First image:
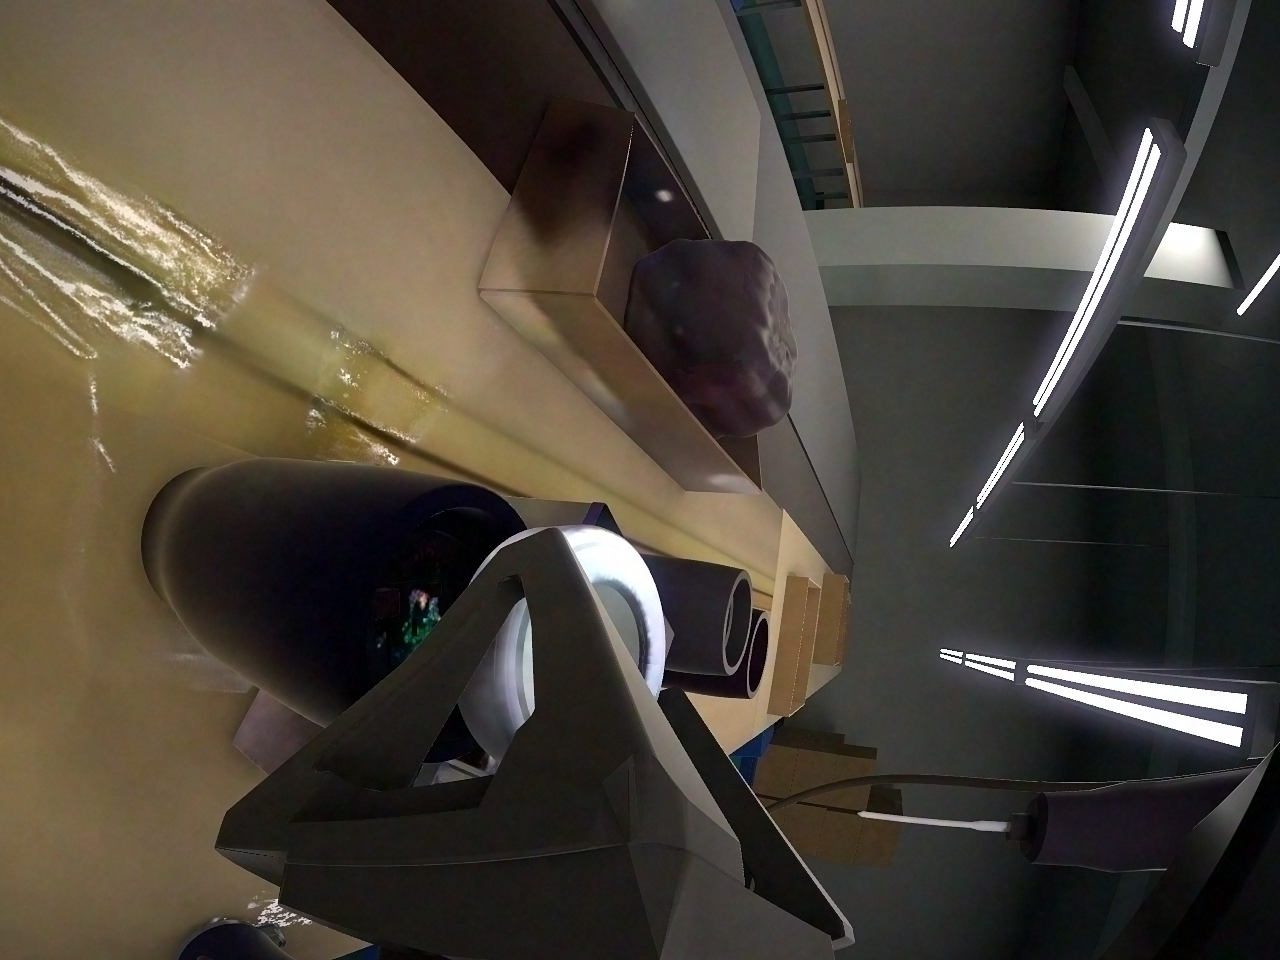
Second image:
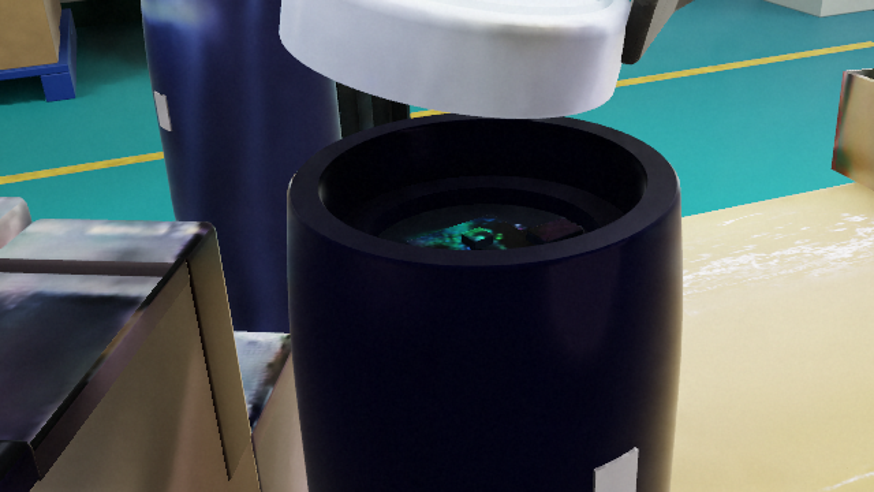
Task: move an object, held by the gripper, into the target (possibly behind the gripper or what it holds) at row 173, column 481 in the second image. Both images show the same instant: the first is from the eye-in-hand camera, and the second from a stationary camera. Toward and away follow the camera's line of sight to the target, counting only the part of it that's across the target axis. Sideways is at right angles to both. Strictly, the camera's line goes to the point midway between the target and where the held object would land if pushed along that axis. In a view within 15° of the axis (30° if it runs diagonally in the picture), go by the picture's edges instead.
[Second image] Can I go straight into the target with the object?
Not yet. Swing the object's tail end 12° to the left and 2° away from the viewer, pivoting on its leading end. Shift the object 5 mm to the right and 1 mm away from the viewer. Then push it straight in.
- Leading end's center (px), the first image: (551, 651)
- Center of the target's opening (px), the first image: (461, 628)
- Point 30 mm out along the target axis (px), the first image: (559, 653)
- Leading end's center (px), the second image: (449, 51)
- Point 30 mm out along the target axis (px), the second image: (478, 17)
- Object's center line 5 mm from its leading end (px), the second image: (453, 23)
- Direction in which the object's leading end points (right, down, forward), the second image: [-0.16, 0.86, 0.49]
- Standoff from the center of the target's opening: 24 mm
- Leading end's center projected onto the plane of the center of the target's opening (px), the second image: (453, 177)
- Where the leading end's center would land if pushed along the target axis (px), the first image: (475, 631)
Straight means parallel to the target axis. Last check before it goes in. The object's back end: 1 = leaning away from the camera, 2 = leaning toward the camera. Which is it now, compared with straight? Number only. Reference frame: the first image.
2
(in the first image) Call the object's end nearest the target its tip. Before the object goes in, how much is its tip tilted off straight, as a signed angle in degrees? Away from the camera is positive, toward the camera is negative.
+11°
